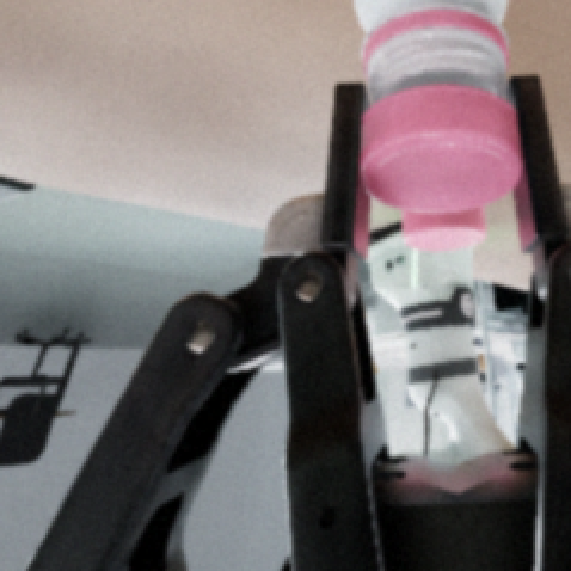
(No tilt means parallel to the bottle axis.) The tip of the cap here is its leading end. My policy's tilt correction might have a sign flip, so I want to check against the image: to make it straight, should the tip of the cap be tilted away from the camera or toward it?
The tip should be tilted toward the camera.
